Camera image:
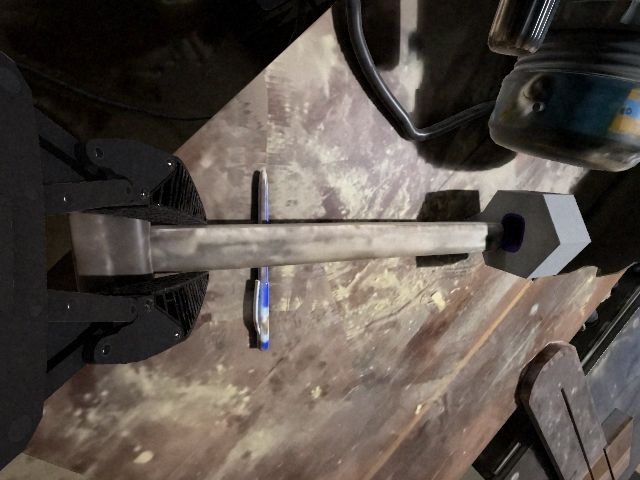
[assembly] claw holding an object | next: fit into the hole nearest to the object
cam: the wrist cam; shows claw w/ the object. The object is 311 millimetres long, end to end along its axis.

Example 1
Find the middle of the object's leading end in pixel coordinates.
(495, 236)
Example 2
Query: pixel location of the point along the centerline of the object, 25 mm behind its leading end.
(475, 237)
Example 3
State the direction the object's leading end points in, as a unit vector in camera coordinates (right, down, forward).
[0.91, -0.04, 0.41]
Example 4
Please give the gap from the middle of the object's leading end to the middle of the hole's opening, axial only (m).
0.003
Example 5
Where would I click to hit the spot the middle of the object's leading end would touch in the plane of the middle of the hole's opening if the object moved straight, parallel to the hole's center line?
(498, 236)
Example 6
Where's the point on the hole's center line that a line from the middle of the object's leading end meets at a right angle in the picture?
(508, 233)
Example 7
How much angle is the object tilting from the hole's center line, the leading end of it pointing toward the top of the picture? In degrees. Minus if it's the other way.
-1
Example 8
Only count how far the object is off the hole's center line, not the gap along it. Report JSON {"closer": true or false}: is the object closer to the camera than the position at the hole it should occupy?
{"closer": false}
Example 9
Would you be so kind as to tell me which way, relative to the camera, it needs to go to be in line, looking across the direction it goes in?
Toward the camera
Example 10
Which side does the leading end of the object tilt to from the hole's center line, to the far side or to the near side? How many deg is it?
1° to the far side
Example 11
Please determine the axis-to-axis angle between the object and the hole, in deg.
1
